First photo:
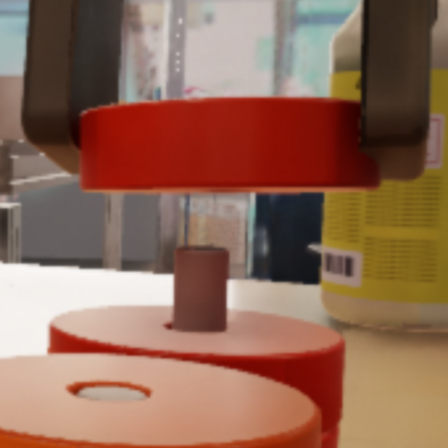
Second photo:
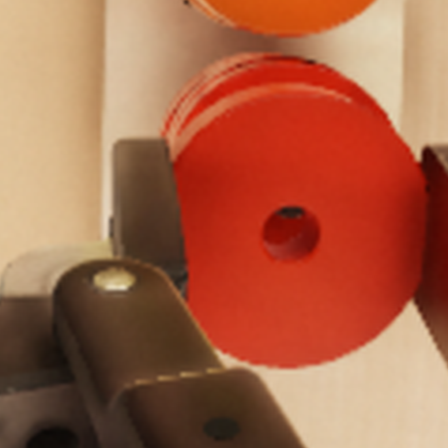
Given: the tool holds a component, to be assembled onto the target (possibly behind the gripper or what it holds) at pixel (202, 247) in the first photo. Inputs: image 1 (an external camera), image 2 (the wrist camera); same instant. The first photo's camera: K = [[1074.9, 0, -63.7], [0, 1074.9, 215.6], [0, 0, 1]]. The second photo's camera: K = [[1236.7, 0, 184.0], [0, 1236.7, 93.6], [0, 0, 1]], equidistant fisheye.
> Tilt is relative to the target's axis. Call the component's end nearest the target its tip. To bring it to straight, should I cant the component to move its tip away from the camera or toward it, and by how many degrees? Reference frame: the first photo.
Tip away from the camera, 4°
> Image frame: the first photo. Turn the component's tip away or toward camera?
away
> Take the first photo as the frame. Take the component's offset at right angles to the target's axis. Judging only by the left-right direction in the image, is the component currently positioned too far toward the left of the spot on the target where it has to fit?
No
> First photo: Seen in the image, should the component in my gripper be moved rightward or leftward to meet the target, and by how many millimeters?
Leftward, 3 mm
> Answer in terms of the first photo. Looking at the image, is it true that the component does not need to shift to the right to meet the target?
Yes
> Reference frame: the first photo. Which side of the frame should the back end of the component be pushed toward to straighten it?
Right
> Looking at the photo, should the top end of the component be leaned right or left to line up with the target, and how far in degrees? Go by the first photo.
Right, 2°
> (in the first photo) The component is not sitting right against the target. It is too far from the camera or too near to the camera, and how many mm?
Too far from the camera, by 2 mm.
